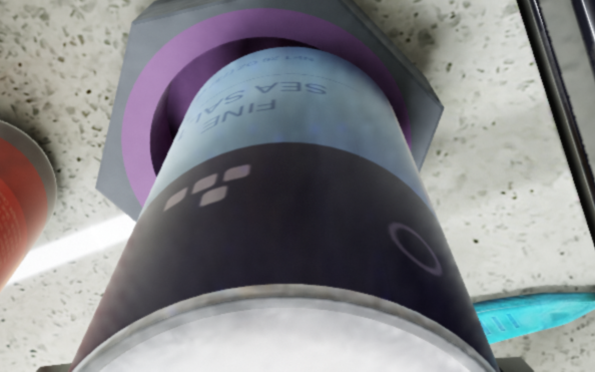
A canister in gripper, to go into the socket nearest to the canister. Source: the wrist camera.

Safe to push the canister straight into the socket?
No. Shift the canister 9.1 mm to the left. Then slide it straight in.
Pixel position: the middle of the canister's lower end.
[291, 153]
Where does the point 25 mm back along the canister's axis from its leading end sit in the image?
[291, 185]
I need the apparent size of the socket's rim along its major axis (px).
234 px
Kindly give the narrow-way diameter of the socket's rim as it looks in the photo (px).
212 px
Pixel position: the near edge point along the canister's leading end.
[298, 46]
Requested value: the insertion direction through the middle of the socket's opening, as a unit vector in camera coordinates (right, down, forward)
[-0.02, -0.29, 0.96]
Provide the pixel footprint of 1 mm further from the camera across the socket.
2.4
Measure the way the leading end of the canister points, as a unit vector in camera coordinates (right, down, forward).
[-0.03, -0.28, 0.96]
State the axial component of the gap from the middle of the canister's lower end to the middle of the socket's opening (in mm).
1.7 mm
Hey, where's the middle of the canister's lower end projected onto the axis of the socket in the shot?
[267, 151]
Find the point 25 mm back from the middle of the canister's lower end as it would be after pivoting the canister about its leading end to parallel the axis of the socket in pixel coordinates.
[290, 186]
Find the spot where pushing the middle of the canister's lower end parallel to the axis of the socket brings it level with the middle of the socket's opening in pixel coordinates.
[291, 151]
